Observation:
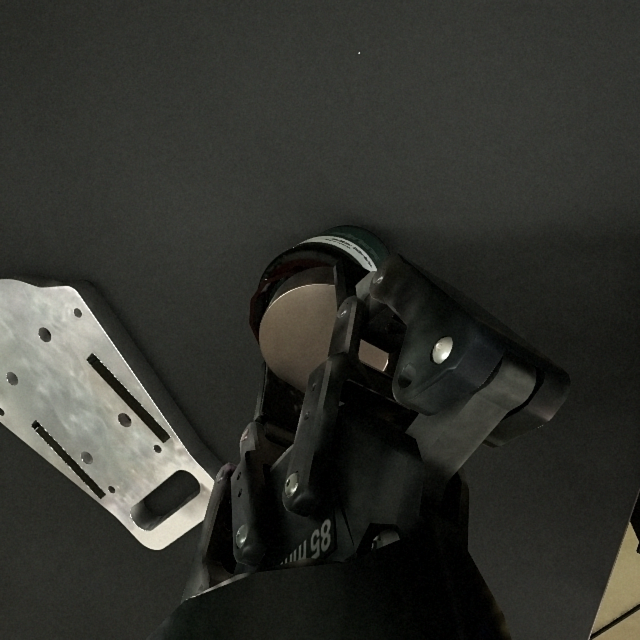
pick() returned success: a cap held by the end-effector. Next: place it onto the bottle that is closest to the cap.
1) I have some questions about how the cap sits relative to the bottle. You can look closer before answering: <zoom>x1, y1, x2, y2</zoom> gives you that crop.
<zoom>230, 170, 530, 470</zoom>
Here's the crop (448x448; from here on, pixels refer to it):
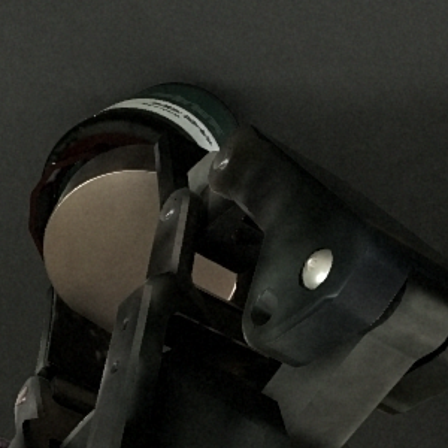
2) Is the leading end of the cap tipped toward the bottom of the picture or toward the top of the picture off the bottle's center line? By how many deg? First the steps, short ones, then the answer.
Leading end at [148, 230]
10 mm back along its center line: [143, 246]
If it were straight, that would be at [138, 241]
The difference has a component of 5.0 px toward the bottom of the picture
At about 3.31 px/mm, that's 5.0 / 3.31 = 1.5 mm
Its rear end leans asin(1.5 / 10) = 9° that way, so its leading end points toward the top of the picture
Answer: Up, 9 deg
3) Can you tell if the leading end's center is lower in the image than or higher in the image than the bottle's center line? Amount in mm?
Higher, 5.0 mm
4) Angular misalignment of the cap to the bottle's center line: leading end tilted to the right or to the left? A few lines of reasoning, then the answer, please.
Leading end at [148, 230]
10 mm back along its center line: [143, 246]
If it were straight, that would be at [138, 241]
The difference has a component of 5.2 px to the right
At about 3.41 px/mm, that's 5.2 / 3.41 = 1.5 mm
Its rear end leans asin(1.5 / 10) = 9° that way, so its leading end points to the left
Answer: Left
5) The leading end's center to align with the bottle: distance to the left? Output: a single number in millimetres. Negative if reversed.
20.8
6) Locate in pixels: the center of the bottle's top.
[96, 226]
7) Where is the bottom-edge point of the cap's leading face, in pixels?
[149, 306]
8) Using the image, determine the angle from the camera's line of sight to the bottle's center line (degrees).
28 deg
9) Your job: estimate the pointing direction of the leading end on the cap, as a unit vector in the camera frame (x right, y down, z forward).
[0.14, -0.46, 0.88]
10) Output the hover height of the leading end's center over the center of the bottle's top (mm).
12.3 mm
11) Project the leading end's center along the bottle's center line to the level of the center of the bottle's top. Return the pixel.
[158, 217]
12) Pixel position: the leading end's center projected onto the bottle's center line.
[82, 238]
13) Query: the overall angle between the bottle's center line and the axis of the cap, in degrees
12 deg
